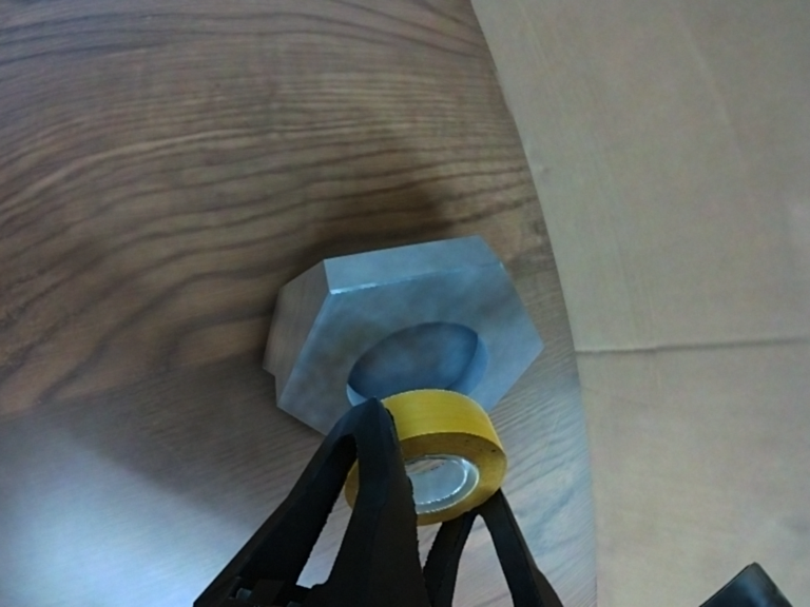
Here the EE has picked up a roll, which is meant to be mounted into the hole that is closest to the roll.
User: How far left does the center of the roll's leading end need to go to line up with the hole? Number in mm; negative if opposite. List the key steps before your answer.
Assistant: Leading end at [417, 444], hole at [419, 378]
Gap along the axis ≈ 29.9 mm
Pushed straight in, it lands at [396, 384]
Its miss has a component of 23.6 px left
Scale that way ≈ 2.46 px/mm
Offset = 23.6 / 2.46 = 9.6 mm
Final answer: -9.6

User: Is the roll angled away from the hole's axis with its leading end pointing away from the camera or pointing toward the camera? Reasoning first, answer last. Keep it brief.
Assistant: If it were straight, the roll would be seen about 60° from end-on
It's seen about 51° from end-on
Its rear end leans 60 - 51 = 9° toward the camera, so its leading end points away from the camera
Final answer: Away
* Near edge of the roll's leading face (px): [397, 393]
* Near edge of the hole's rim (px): [403, 327]
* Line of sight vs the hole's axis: 52°
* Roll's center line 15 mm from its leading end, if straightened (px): [429, 480]
